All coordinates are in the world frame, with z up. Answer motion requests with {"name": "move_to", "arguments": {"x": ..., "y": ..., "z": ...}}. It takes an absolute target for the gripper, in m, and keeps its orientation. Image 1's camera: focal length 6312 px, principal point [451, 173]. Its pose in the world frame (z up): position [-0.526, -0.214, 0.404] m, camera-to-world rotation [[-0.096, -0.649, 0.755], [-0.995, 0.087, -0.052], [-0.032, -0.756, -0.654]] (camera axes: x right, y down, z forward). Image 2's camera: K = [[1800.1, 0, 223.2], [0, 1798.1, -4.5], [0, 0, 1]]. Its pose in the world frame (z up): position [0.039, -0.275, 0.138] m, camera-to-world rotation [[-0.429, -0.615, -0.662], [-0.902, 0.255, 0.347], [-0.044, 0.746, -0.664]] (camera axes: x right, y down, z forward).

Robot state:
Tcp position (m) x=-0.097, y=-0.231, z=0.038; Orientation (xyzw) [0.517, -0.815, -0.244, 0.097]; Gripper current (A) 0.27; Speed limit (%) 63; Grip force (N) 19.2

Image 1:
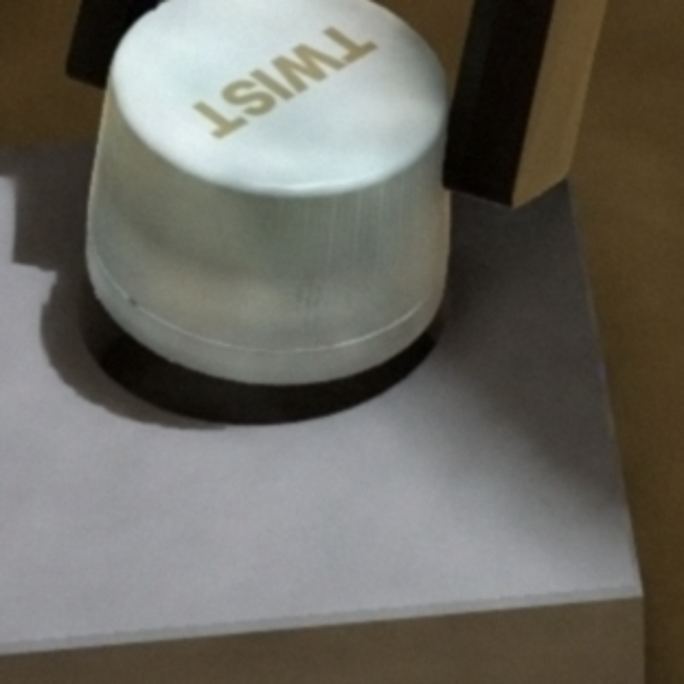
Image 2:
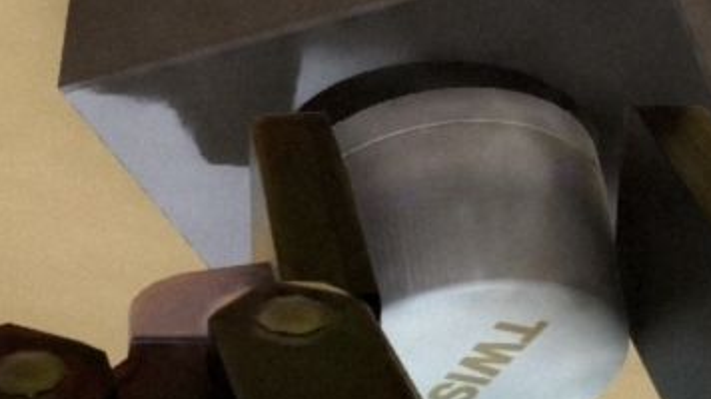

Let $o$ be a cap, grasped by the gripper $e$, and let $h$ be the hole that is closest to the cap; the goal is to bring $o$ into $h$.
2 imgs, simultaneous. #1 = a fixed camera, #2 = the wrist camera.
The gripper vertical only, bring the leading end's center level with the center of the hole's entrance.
{"name": "move_to", "arguments": {"x": -0.097, "y": -0.231, "z": 0.034}}
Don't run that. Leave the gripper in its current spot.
{"name": "move_to", "arguments": {"x": -0.097, "y": -0.231, "z": 0.038}}
